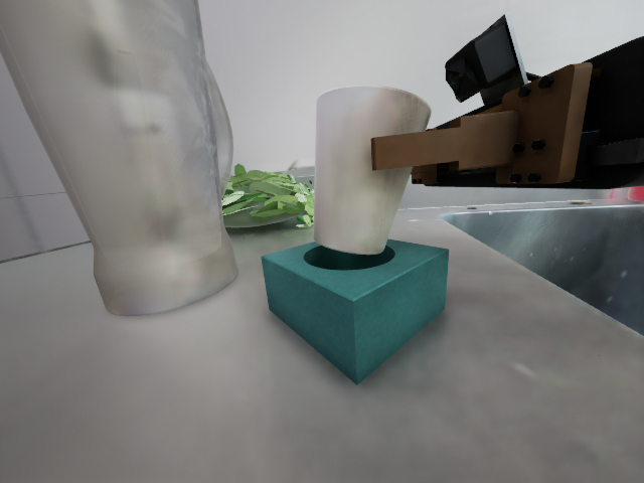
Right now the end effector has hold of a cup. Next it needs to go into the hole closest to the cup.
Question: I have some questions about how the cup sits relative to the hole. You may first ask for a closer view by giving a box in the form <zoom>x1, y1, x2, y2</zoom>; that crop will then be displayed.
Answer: <zoom>240, 50, 490, 300</zoom>
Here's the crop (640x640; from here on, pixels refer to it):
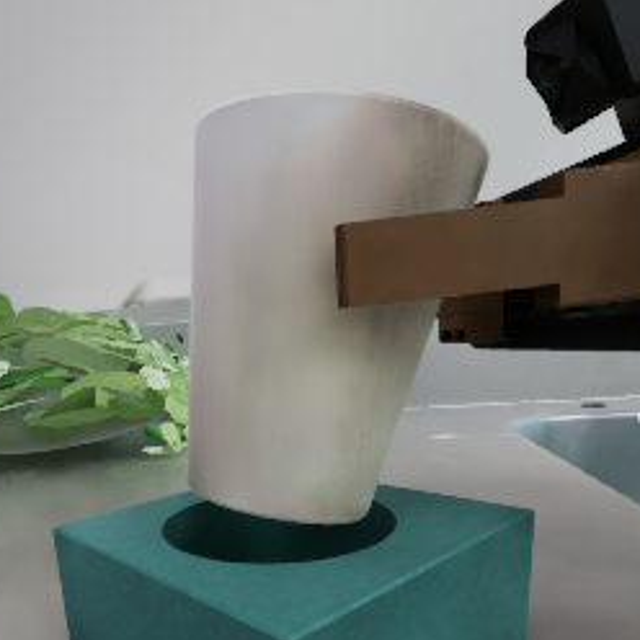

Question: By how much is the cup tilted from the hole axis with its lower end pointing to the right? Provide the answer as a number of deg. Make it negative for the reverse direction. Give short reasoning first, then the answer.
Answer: Lower end at [275, 496]
50 mm back along its center line: [313, 281]
If it were straight, that would be at [264, 279]
The difference has a component of 49.3 px to the right
At about 4.56 px/mm, that's 49.3 / 4.56 = 10.8 mm
Its top leans asin(10.8 / 50) = 12° that way, so its lower end points to the left
Answer: -12

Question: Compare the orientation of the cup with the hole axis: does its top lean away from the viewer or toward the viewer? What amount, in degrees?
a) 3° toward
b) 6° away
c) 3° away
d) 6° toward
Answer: c

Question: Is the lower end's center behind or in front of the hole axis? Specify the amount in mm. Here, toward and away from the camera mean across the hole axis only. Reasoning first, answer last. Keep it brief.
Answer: Lower end at [275, 496], hole at [276, 519]
Gap along the axis ≈ 5.9 mm
Pushed straight in, it lands at [276, 519]
Its miss has a component of 0.0 px toward the viewer
Scale that way ≈ 1.27 px/mm
Offset = 0.0 / 1.27 = 0.0 mm
Answer: 0.0 mm
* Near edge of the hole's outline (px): [278, 564]
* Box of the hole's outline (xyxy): [161, 489, 396, 564]
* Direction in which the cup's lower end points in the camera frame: [-0.14, 0.96, 0.23]
